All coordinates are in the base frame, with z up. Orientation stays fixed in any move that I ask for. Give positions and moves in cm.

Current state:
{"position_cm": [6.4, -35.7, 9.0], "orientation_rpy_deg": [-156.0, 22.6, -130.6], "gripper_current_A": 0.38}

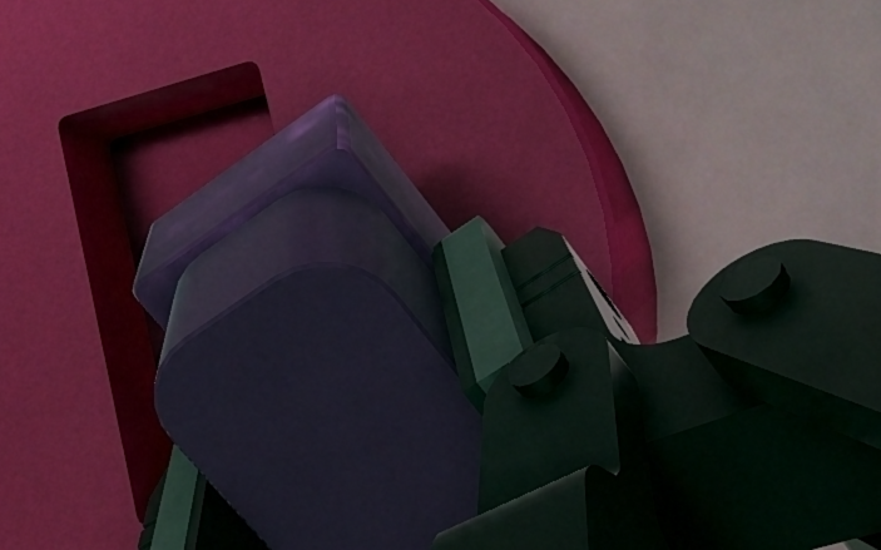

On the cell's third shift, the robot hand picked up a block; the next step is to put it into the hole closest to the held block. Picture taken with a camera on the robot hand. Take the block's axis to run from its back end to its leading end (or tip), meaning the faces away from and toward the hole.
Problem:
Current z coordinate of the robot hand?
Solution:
9.0 cm
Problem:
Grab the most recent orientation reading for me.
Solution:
[-156.0, 22.6, -130.6]
